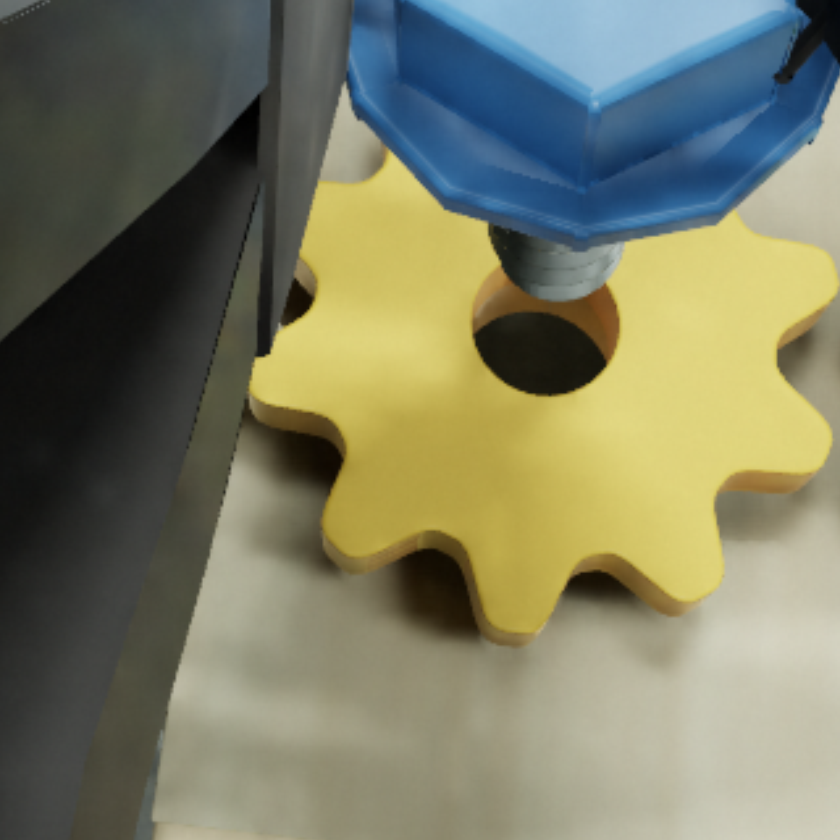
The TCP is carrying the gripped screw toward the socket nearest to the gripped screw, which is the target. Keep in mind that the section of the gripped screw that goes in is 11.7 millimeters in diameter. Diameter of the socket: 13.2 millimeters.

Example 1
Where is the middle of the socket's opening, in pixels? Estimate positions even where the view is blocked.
(545, 322)
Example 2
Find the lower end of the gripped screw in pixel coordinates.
(559, 244)
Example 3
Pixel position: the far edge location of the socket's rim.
(565, 254)
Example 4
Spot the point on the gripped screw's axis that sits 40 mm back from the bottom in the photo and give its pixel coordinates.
(589, 41)
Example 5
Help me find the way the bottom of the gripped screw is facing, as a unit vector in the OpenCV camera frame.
[0.02, 0.43, 0.90]
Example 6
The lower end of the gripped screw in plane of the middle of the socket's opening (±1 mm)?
no
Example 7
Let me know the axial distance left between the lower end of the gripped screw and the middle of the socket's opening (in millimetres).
11.9 mm
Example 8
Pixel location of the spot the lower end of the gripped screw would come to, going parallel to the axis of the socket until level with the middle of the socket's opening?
(547, 285)
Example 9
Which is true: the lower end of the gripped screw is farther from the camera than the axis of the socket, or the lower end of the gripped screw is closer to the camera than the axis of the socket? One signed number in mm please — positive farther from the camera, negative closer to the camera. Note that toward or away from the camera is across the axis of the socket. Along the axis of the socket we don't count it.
3.3
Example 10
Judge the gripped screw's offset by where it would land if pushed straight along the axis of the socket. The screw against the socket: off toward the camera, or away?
away
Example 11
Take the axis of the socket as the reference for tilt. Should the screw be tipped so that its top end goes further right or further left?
right
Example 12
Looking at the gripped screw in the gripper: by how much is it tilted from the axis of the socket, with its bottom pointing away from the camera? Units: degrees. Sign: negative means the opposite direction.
-1.1
